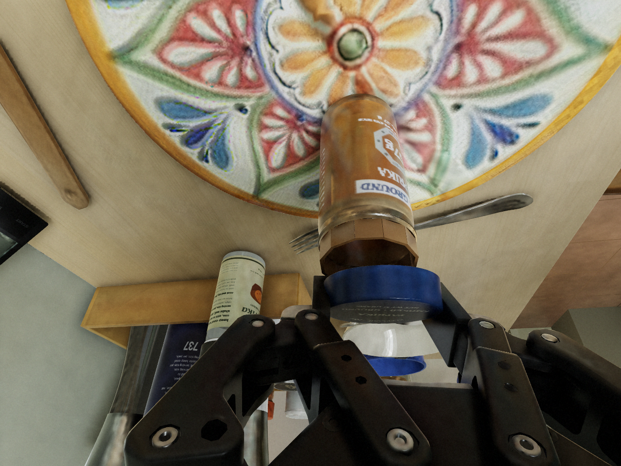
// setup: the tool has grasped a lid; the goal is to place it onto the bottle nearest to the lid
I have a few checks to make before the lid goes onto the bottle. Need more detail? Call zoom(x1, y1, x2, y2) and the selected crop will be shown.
zoom(230, 160, 470, 400)
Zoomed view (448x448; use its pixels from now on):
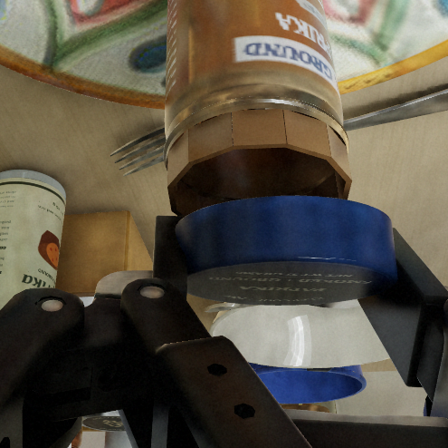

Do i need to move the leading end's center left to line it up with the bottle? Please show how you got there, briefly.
Leading end at (280, 230), bottle at (257, 197)
Gap along the axis ≈ 7.2 mm
Pushed straight on, it lands at (277, 204)
Its miss has a component of 19.5 px right
Scale that way ≈ 4.12 px/mm
Offset = 19.5 / 4.12 = 4.7 mm
Final answer: yes

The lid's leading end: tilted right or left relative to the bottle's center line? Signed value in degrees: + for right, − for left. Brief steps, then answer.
Leading end at (280, 230)
10 mm back along its center line: (282, 271)
If it were straight, that would be at (284, 268)
The difference has a component of 1.4 px left
At about 4.36 px/mm, that's 1.4 / 4.36 = 0.3 mm
Its tail end leans asin(0.3 / 10) = 2° that way, so its leading end points right
Final answer: 2

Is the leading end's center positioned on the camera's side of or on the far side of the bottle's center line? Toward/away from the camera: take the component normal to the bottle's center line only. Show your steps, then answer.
Leading end at (280, 230), bottle at (257, 197)
Gap along the axis ≈ 7.2 mm
Pushed straight on, it lands at (277, 204)
Its miss has a component of 7.7 px away from the camera
Scale that way ≈ 2.04 px/mm
Offset = 7.7 / 2.04 = 3.8 mm
Final answer: far side

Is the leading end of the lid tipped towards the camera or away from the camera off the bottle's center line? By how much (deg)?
towards, 11°
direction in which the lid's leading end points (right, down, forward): [0.03, -0.91, 0.42]
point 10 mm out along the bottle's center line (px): (260, 234)
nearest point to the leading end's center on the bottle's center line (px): (259, 224)
